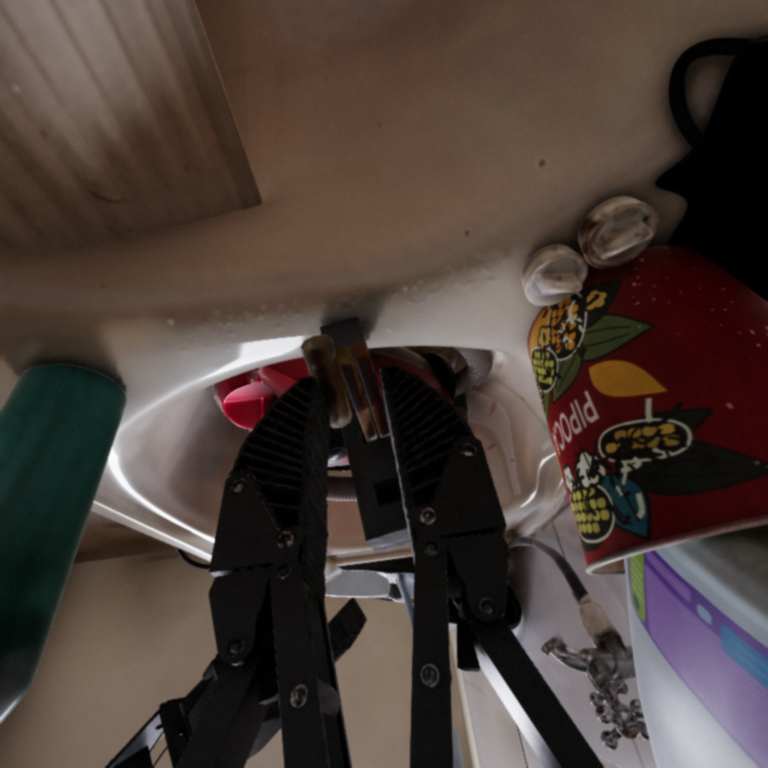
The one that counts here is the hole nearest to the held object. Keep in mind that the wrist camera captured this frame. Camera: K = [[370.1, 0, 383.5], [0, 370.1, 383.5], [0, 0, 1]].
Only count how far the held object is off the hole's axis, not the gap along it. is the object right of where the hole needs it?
yes
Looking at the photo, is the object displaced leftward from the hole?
No
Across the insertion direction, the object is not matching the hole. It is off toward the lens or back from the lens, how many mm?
Toward the lens, 10.5 mm.
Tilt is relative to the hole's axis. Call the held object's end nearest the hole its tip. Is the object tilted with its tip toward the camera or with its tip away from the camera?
It's tilted 6° with its tip toward the camera.
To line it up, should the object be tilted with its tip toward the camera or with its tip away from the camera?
Tilt it 6° with its tip away from the camera.
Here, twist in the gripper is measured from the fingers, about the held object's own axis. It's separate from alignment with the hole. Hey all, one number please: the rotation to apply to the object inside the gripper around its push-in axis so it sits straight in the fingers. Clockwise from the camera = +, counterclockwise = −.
7°
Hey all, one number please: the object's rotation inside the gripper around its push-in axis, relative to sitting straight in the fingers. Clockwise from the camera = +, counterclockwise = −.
-7°
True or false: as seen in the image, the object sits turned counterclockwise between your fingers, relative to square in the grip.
True
